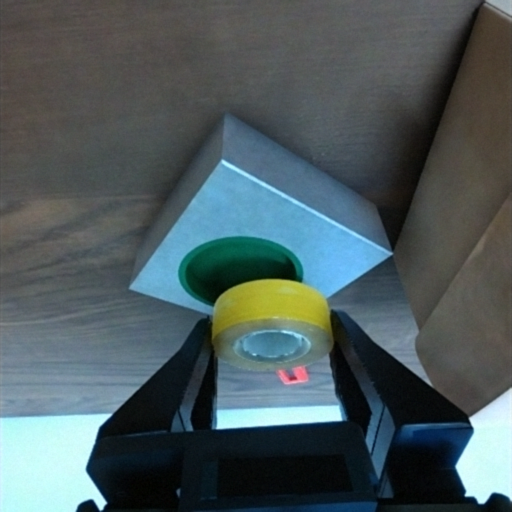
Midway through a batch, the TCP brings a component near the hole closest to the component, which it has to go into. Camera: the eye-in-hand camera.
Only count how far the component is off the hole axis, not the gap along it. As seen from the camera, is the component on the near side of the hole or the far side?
far
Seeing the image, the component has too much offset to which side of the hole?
The right
